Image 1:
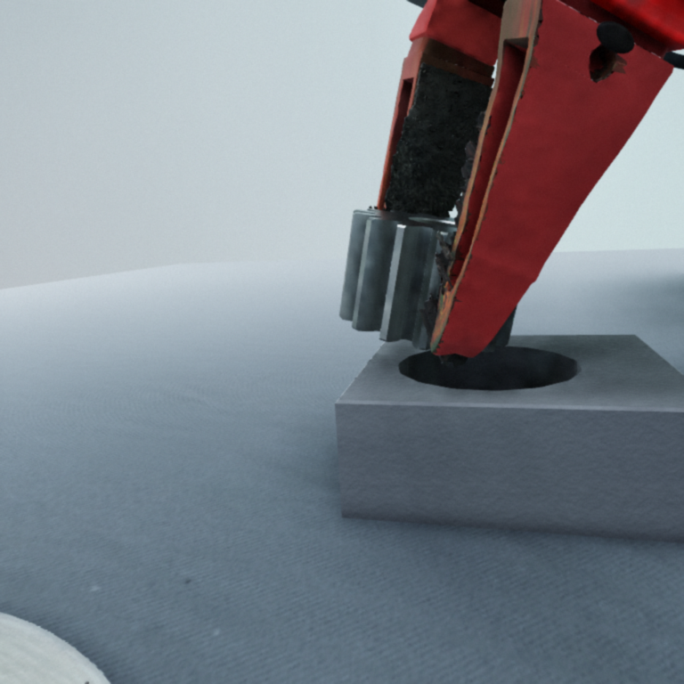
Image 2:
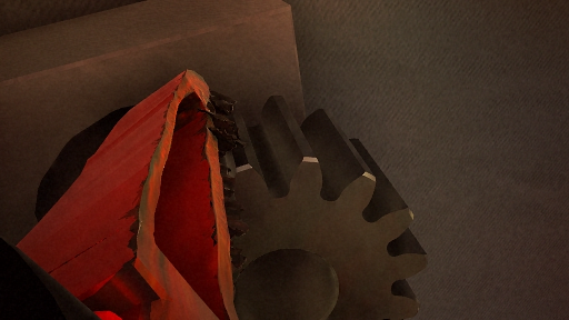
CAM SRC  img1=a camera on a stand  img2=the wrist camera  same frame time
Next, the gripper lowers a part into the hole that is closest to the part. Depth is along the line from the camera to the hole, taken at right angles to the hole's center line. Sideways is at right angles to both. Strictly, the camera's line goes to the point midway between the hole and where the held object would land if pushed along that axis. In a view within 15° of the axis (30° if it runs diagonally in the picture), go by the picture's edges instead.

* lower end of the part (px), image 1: [422, 324]
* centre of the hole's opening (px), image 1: [486, 364]
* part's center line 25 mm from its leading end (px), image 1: [440, 224]
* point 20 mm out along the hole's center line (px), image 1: [485, 284]
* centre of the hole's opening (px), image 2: [161, 213]
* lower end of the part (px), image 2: [258, 209]
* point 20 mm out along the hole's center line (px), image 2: [190, 274]
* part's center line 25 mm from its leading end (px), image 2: [284, 294]
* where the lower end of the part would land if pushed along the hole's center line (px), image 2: [239, 183]
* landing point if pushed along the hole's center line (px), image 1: [423, 365]
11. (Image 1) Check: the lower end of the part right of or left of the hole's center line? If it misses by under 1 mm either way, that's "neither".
left
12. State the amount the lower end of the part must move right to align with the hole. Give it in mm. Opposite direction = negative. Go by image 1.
15
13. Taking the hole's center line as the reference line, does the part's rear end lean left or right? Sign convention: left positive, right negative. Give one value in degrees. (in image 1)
-12
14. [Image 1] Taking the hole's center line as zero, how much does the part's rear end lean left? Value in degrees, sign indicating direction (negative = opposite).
-12
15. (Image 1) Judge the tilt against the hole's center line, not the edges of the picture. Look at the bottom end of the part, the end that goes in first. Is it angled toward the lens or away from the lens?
away
